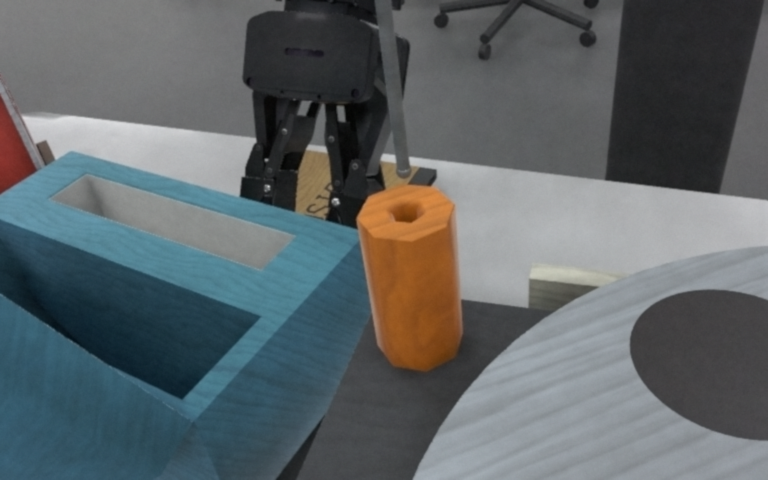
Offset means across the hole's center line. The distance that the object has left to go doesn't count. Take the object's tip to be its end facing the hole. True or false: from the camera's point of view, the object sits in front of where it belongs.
True
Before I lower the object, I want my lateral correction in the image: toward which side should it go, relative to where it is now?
The left.
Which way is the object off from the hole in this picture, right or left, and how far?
Right, 0.6 mm
